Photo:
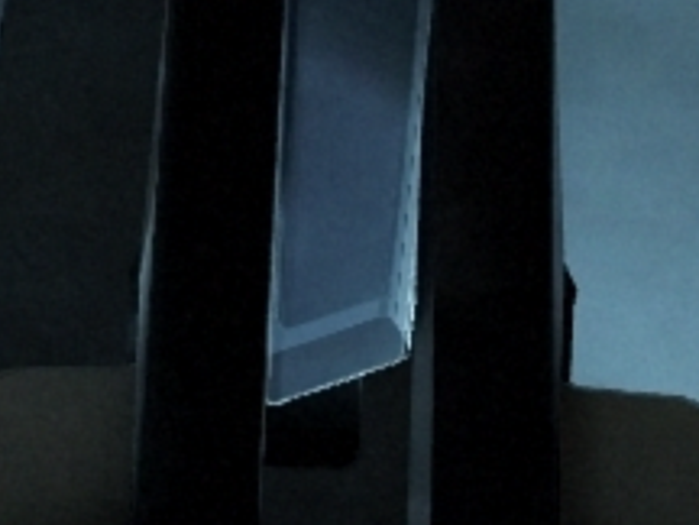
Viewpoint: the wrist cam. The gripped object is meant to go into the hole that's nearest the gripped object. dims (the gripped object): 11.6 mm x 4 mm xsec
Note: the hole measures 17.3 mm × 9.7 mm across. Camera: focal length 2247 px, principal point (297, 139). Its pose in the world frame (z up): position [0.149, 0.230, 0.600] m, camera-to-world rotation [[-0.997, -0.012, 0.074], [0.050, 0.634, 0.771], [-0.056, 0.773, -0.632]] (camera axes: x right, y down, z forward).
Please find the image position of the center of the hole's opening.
(246, 410)
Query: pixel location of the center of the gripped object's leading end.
(328, 366)
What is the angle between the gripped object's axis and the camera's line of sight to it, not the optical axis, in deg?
35
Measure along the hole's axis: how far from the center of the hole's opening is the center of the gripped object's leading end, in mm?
6.3 mm
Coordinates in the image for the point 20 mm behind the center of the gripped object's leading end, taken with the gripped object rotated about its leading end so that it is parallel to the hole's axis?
(317, 198)
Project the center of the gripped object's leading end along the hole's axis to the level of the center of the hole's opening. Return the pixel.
(332, 413)
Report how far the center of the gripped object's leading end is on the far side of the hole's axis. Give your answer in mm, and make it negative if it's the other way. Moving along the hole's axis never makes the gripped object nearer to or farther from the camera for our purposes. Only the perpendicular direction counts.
-1.0
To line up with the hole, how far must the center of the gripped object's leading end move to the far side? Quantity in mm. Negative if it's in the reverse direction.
1.0
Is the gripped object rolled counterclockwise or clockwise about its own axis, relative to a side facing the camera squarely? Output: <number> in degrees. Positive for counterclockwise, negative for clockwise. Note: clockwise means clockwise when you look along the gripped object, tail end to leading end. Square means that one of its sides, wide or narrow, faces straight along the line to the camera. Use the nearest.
28
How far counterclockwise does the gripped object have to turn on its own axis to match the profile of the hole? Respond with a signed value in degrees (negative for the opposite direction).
-27
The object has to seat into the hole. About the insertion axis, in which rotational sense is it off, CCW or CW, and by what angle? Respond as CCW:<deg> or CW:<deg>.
CCW:27
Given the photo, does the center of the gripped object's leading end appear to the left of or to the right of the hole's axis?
Right
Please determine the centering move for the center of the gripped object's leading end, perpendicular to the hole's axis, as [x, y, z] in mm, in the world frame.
[6.5, 0.0, 0.0]
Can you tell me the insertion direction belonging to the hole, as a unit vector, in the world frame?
[0.00, 1.00, 0.00]
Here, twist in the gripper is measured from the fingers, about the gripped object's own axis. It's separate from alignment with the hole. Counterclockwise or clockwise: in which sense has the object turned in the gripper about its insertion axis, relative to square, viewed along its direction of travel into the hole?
Counterclockwise
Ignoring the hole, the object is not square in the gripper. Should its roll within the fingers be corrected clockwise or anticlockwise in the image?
Clockwise
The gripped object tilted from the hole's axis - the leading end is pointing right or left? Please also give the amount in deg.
5 deg left
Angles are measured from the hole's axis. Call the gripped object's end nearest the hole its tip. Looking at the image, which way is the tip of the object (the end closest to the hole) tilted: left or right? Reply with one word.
left
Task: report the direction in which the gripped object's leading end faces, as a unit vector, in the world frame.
[0.08, 1.00, 0.03]
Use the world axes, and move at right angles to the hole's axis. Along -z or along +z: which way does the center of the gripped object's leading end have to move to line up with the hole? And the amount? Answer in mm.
0.0 mm
